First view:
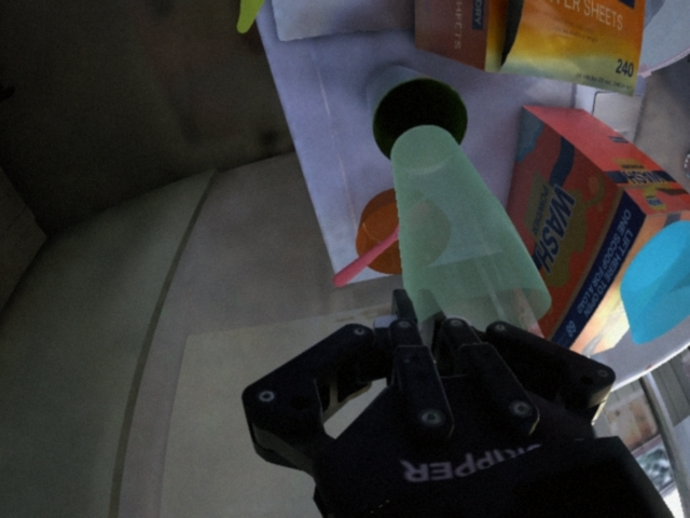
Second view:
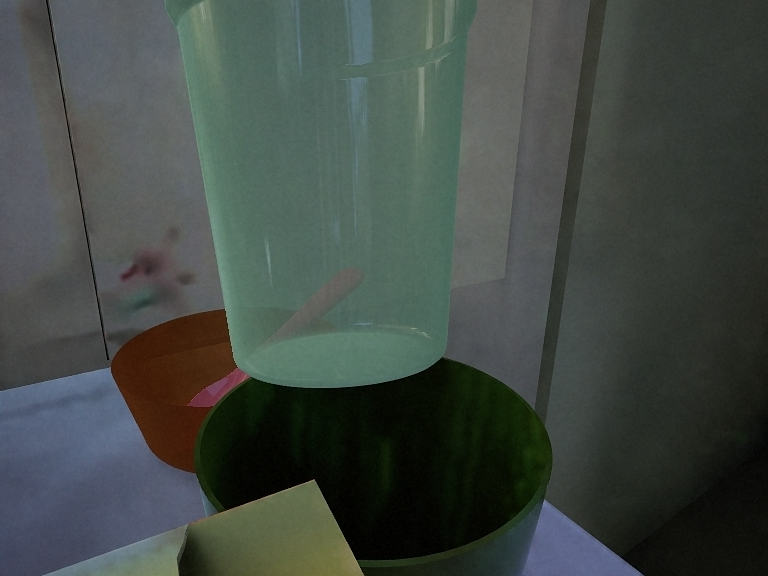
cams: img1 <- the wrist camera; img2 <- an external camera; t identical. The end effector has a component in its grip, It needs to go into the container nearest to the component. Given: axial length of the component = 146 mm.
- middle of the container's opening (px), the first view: (421, 125)
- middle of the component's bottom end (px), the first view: (423, 152)
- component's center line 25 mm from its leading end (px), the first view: (431, 172)
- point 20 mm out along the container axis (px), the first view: (429, 135)
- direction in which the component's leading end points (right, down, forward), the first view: [-0.06, -0.81, 0.58]
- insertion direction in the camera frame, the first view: [-0.07, -0.70, 0.71]
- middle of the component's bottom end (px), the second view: (342, 354)
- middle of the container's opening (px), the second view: (374, 422)
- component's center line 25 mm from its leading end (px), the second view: (337, 257)
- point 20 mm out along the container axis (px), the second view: (376, 342)
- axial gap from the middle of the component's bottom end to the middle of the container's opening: 8.1 mm
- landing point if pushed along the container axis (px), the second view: (342, 382)
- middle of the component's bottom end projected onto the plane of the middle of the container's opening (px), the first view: (420, 148)

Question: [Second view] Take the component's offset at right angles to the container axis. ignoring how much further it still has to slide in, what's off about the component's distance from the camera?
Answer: it's too far

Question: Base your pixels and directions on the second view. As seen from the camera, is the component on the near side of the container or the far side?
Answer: far

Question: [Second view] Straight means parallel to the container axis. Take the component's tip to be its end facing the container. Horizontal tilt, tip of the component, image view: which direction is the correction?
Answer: Left

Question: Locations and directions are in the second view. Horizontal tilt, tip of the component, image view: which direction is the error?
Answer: Right

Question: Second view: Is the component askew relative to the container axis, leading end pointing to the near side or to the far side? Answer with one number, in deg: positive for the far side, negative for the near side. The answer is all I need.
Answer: -9.9

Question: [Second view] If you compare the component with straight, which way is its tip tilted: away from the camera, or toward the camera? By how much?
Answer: Toward the camera, 9.9 degrees

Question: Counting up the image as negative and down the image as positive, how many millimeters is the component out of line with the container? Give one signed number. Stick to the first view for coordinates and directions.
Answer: +20.0 mm
